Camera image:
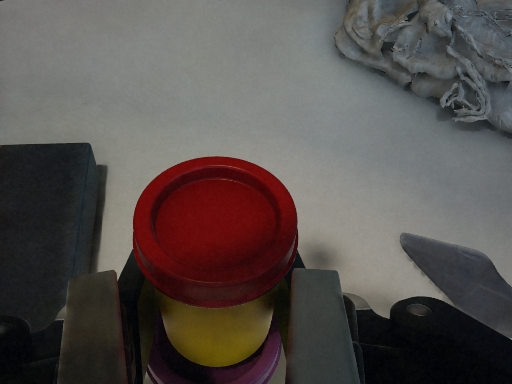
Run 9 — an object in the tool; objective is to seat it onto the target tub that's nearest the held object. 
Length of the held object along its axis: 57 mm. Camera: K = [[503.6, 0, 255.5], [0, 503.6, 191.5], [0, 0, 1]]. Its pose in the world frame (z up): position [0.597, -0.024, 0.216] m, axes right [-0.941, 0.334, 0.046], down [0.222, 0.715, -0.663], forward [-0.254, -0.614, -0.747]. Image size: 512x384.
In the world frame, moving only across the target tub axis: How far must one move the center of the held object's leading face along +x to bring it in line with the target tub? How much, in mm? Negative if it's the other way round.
+3
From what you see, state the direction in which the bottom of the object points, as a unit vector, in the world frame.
[0.00, -0.02, -1.00]
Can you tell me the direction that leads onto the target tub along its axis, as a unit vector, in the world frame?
[0.00, 0.00, -1.00]
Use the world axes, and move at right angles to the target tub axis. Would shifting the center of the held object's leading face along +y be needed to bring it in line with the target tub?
yes
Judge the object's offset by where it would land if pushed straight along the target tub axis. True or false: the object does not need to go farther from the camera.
True
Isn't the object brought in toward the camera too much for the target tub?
No
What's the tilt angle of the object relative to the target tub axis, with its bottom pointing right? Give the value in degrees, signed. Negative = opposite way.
0
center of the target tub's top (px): (211, 327)
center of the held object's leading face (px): (217, 316)
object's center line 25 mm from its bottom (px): (217, 278)
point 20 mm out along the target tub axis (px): (210, 297)
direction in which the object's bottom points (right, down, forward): [-0.05, 0.65, 0.76]
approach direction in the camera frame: [-0.05, 0.66, 0.75]
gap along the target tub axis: 1 mm
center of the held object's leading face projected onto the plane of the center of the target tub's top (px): (218, 318)
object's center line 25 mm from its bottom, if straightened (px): (217, 276)
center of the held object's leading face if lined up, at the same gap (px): (211, 325)
